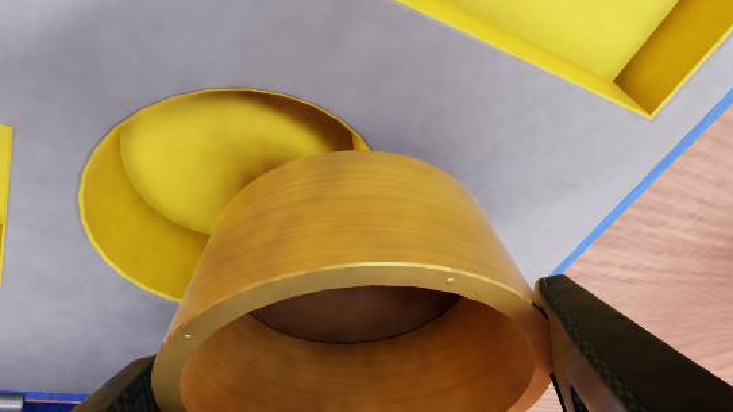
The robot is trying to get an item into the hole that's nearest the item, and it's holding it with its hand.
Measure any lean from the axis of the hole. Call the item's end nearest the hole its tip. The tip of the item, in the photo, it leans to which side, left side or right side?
right
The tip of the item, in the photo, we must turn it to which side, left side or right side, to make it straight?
left
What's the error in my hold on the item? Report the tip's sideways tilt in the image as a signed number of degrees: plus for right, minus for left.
7°
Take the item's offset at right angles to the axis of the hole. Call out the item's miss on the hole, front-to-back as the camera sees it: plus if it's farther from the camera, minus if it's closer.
-2.0 mm
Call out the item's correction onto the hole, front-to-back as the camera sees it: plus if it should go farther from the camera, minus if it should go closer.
+2.0 mm
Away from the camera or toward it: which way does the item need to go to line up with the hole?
away
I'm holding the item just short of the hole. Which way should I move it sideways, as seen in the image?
Left.
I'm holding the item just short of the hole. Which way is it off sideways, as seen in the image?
Right.
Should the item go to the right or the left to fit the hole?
It should go to the left.
